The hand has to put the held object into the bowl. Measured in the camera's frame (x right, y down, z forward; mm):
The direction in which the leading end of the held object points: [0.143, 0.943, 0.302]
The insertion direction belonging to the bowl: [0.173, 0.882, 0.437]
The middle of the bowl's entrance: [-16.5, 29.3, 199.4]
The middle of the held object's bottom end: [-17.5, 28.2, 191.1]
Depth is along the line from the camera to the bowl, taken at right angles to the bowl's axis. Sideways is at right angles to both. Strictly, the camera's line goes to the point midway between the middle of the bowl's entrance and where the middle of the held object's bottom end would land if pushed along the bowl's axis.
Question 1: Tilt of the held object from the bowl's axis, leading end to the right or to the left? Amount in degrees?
3° left
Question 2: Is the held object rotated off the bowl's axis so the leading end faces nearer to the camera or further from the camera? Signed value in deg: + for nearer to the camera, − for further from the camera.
+8
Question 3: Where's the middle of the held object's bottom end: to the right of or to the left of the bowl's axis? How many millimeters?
1.7 mm left
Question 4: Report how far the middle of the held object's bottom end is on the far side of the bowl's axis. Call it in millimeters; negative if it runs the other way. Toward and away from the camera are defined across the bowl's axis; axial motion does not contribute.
-6.8
